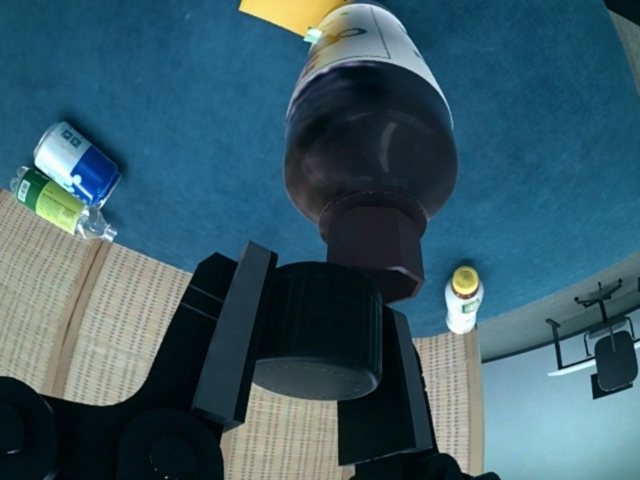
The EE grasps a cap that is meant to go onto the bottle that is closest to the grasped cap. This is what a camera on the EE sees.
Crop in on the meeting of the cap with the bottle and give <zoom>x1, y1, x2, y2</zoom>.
<zoom>110, 90, 500, 480</zoom>
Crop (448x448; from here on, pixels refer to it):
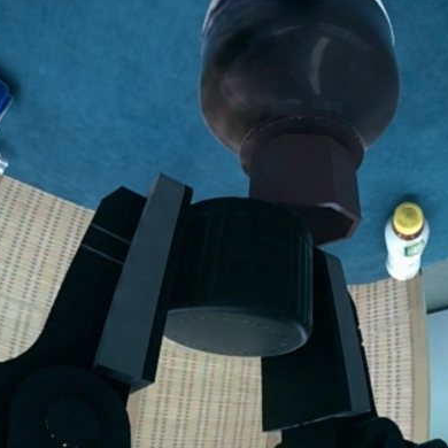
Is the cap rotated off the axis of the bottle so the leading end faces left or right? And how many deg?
left, 0.1°
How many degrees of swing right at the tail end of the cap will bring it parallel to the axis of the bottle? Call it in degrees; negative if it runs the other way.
-0.1
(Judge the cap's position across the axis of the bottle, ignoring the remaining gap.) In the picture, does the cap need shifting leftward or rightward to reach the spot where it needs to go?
It needs shifting rightward.
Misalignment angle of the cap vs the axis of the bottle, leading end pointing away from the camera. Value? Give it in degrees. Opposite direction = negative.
11.9
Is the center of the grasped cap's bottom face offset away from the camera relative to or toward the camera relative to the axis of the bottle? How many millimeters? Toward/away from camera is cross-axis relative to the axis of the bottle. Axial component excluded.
toward, 1 mm
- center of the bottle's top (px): (302, 229)
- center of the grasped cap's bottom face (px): (239, 246)
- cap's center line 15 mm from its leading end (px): (230, 313)
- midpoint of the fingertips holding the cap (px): (231, 266)
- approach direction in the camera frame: [0.09, -0.83, 0.55]
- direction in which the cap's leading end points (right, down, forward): [0.10, -0.70, 0.71]
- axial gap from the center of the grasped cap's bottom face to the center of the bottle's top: 5 mm
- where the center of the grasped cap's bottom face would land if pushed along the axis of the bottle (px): (241, 223)
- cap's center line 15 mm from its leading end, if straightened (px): (231, 318)
